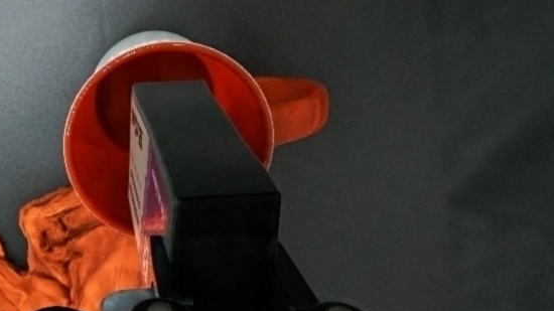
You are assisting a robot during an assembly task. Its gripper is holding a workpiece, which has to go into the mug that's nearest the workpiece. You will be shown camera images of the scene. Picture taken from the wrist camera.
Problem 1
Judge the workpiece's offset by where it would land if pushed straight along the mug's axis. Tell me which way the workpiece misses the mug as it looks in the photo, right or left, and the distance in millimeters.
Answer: Left, 0.7 millimeters

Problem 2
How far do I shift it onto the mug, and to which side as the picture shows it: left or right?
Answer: 0.7 mm to the right

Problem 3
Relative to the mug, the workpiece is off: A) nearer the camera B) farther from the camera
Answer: A

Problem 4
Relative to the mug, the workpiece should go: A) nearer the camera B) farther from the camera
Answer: B

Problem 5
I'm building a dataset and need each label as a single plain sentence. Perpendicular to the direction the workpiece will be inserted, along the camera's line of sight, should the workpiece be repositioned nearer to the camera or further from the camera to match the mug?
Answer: It should be repositioned further from the camera.

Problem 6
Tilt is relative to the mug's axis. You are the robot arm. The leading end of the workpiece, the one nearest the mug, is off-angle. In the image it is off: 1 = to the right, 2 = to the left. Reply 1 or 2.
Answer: 2
